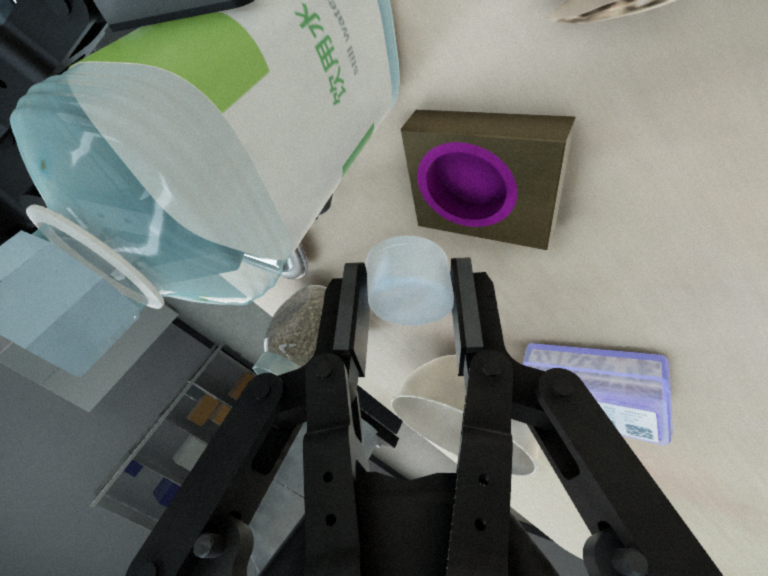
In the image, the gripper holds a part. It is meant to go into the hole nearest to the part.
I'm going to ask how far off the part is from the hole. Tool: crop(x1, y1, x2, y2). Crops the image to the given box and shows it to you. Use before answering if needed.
crop(290, 70, 550, 330)
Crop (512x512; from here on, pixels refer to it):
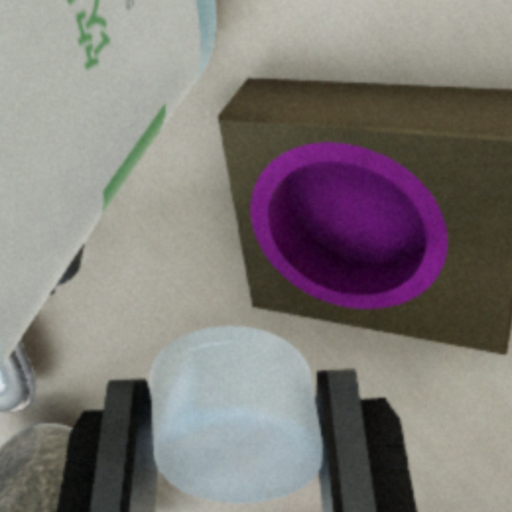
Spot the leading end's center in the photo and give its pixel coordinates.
[229, 380]
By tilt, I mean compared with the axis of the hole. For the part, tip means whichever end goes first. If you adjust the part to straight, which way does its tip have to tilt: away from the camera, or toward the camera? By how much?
Toward the camera, 9 degrees
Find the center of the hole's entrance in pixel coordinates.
[343, 233]
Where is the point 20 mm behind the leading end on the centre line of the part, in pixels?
[229, 464]
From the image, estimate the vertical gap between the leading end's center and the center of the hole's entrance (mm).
42.5 mm
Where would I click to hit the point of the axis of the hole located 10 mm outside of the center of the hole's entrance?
[327, 262]
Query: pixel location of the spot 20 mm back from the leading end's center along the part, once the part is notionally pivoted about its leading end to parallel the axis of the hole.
[184, 457]
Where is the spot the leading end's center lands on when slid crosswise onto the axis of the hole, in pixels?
[266, 371]
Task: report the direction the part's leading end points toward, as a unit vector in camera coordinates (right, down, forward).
[0.04, -0.81, 0.59]
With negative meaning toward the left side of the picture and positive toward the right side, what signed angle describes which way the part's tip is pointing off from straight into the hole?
-23°
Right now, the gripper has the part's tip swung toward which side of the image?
Left
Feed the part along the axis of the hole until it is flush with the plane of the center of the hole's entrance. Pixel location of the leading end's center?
[308, 247]
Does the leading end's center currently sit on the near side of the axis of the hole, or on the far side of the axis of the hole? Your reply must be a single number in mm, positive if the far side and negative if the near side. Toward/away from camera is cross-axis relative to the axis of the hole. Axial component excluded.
8.8
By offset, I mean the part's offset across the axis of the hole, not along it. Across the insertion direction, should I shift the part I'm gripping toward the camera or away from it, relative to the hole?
I should shift it toward the camera.
